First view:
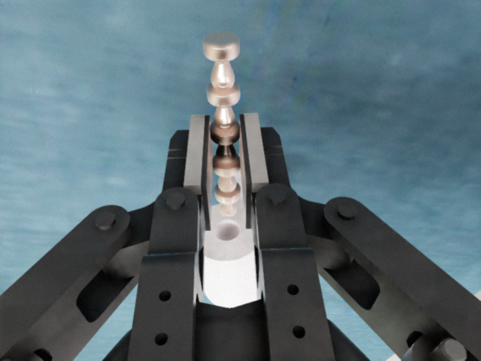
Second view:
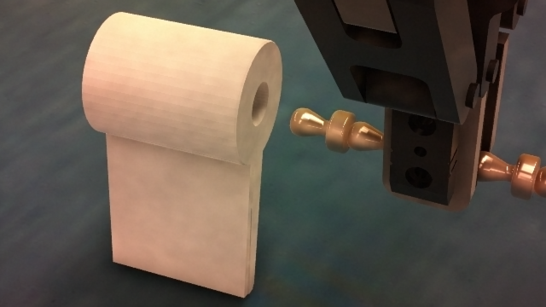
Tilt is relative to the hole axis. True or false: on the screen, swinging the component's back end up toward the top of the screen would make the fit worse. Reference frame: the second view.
False
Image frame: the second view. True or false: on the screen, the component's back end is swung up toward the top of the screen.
False
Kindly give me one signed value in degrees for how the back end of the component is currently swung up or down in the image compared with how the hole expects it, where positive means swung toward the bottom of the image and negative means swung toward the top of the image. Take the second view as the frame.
+2°
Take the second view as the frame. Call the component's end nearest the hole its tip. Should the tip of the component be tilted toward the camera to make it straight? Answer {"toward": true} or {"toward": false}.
{"toward": true}
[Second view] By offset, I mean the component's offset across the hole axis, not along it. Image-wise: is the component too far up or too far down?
Too far down
